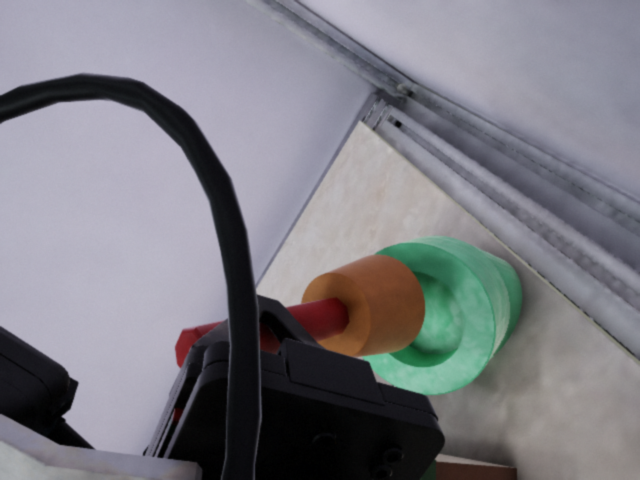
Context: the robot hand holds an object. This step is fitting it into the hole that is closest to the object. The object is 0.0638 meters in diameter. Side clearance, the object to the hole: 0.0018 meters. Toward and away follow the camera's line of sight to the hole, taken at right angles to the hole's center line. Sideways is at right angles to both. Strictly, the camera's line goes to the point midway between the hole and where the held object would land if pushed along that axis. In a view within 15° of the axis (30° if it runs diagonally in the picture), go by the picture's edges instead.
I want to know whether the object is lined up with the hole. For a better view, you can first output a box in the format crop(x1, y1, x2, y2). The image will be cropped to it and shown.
crop(250, 150, 530, 430)
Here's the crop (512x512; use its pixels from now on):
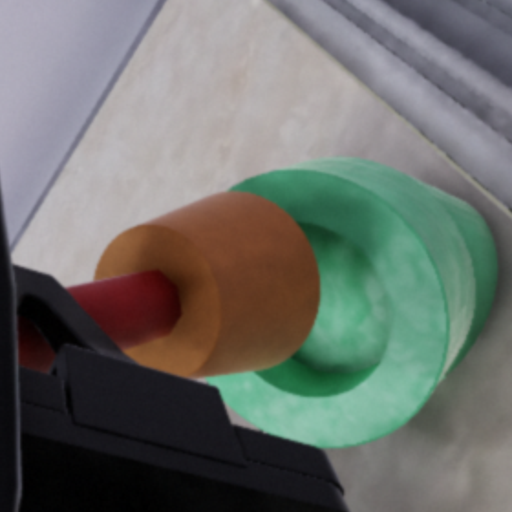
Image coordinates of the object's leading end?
(236, 280)
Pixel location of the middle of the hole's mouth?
(300, 310)
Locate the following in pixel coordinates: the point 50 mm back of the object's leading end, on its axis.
(156, 302)
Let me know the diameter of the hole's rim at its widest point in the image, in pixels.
185 px
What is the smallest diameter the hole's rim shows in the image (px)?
161 px
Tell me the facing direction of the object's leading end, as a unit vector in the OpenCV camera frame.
[0.59, -0.02, 0.80]
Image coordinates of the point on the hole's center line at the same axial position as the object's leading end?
(272, 330)
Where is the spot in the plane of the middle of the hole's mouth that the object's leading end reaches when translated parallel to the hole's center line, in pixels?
(267, 264)
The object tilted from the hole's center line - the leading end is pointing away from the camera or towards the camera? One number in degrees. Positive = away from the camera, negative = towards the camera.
-1
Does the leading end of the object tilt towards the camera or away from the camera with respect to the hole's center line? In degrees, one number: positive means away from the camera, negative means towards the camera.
-1
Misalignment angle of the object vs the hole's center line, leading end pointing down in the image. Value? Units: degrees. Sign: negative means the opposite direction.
7
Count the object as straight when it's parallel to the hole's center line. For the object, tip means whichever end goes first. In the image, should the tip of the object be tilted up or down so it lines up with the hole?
up
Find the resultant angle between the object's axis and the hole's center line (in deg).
7°
